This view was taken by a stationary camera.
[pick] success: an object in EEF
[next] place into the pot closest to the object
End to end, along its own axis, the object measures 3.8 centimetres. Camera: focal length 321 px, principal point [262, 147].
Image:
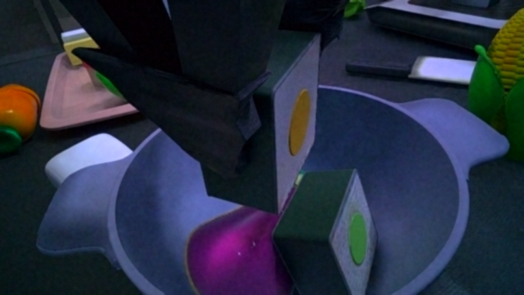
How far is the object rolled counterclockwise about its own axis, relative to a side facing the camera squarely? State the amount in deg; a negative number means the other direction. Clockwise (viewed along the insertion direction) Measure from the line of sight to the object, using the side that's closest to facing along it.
-24
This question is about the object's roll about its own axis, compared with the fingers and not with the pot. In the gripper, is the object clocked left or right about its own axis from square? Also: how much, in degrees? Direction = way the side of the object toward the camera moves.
right, 5 degrees
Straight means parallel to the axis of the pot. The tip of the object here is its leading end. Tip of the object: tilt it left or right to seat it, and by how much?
Right by 3°
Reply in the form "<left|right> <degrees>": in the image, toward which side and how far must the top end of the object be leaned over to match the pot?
left 3
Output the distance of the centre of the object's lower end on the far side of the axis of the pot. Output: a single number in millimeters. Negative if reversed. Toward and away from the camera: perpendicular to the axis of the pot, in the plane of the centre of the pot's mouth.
-9
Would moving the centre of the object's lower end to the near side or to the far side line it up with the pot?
far side
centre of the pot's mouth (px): [278, 160]
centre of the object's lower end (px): [266, 167]
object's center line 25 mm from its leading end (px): [262, 98]
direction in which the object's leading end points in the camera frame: [0.06, 0.79, 0.61]
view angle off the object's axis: 49 degrees
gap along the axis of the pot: 5 mm
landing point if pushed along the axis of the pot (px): [268, 179]
